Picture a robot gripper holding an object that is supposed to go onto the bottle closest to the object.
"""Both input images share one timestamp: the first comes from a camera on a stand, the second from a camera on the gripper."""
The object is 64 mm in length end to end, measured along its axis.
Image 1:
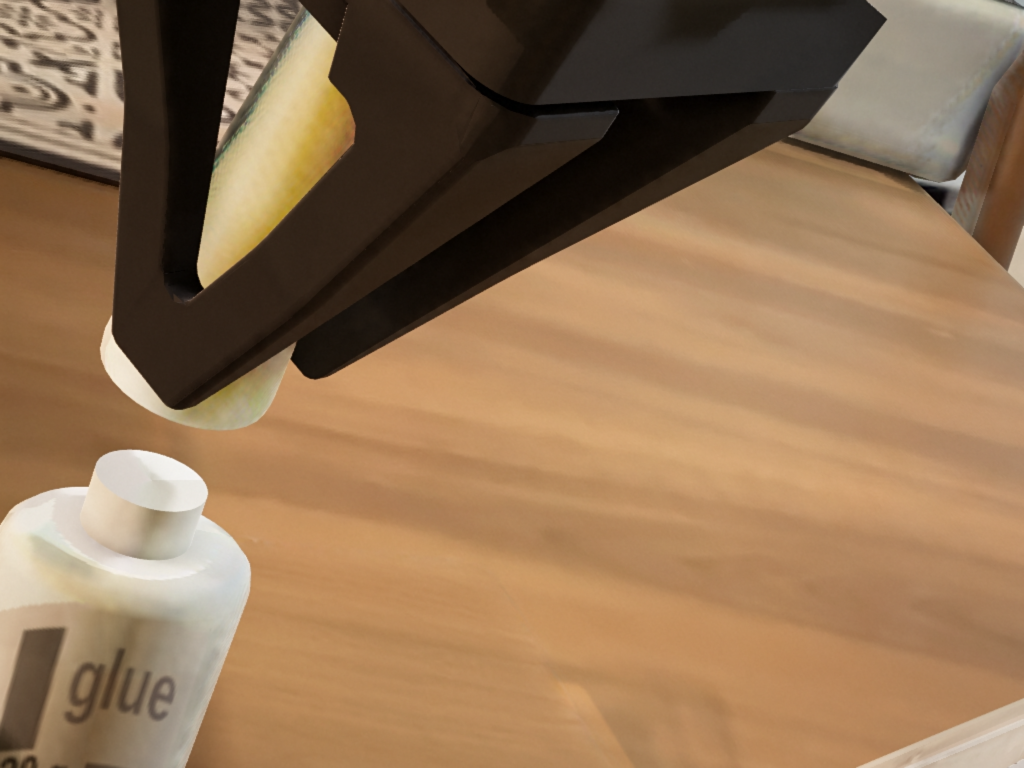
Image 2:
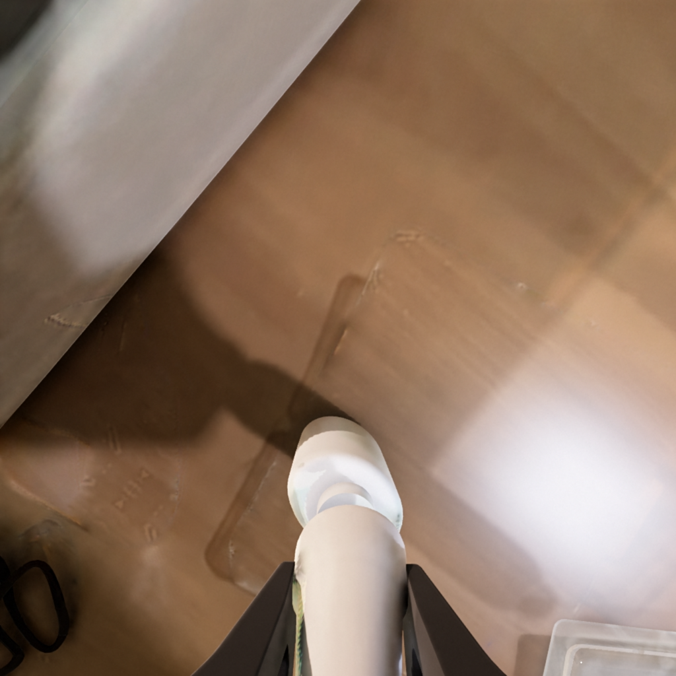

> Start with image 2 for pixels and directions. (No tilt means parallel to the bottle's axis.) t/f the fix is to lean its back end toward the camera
true
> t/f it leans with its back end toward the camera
false
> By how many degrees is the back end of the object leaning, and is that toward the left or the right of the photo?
4.0°, toward the left.
